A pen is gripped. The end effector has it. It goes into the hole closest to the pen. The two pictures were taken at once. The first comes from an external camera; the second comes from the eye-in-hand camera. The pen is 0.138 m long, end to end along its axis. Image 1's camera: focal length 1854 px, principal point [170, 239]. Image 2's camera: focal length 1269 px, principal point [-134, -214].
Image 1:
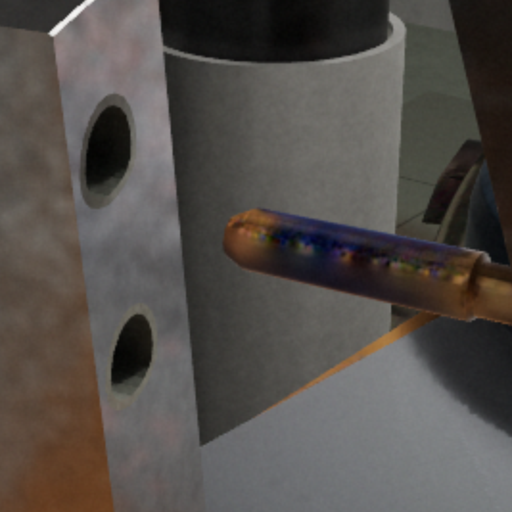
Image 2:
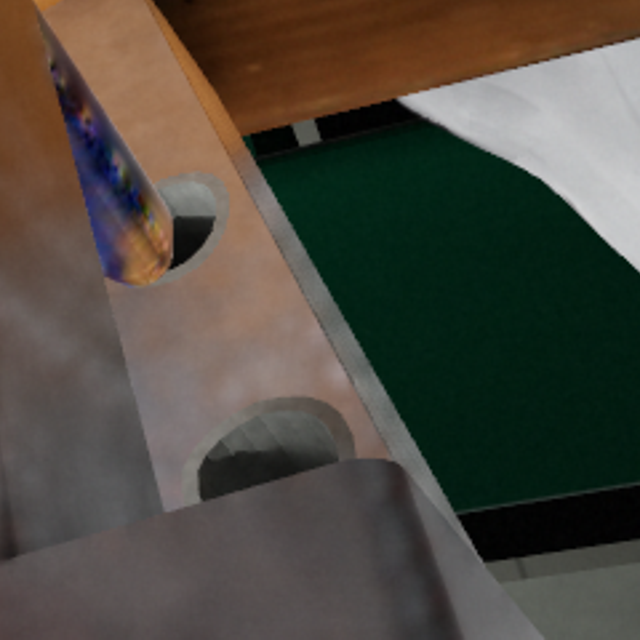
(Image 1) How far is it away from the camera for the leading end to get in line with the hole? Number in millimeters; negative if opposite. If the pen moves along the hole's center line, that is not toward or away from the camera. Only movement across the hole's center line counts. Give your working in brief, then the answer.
Image 1: leading end at [232, 235], hole at [108, 154]
Image 2: leading end at [142, 261], hole at [266, 474]
Let g be the gap along the axis, d the offset away from image 1's camera, and s the offset downward in image 1
s ≈ 10.5 mm
In image 1 it looks 24.3 mm out along the axis: 0.89 g + 0.45 d - 0.01 s = 24.3
In image 2 it looks 3.7 mm across the axis (right is positive): -0.68 d + 0.74 s = 3.7
Solving: g = 24.4 mm, d = 6.0 mm
Final answer: -6.0
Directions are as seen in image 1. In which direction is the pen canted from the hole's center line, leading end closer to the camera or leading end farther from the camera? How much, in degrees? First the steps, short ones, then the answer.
Leading end at [232, 235]
50 mm back along its center line: [498, 295]
If it were straight, that would be at [503, 287]
The difference has a component of 3.3 px closer to the camera
At about 1.47 px/mm, that's 3.3 / 1.47 = 2.2 mm
Its tail end leans asin(2.2 / 50) = 3° that way, so its leading end points farther from the camera
Final answer: 3° farther
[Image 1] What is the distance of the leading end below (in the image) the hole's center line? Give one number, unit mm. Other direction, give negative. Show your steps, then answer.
Leading end at [232, 235], hole at [108, 154]
Gap along the axis ≈ 24.3 mm
Pushed straight in, it lands at [112, 213]
Its miss has a component of 57.4 px down in the image
Scale that way ≈ 5.47 px/mm
Offset = 57.4 / 5.47 = 10.5 mm
Final answer: 10.5
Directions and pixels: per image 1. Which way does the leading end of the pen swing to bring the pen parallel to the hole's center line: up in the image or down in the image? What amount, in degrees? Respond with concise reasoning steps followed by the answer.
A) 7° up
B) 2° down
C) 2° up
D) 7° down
Leading end at [232, 235]
50 mm back along its center line: [498, 295]
If it were straight, that would be at [503, 287]
The difference has a component of 8.5 px down in the image
At about 5.96 px/mm, that's 8.5 / 5.96 = 1.4 mm
Its tail end leans asin(1.4 / 50) = 2° that way, so its leading end points up in the image
Final answer: B
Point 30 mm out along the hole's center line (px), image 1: [260, 180]
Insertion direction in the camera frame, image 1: [-0.90, -0.17, 0.41]
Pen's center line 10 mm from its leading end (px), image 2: [104, 202]
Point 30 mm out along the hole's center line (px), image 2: [136, 303]
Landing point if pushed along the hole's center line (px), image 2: [240, 392]
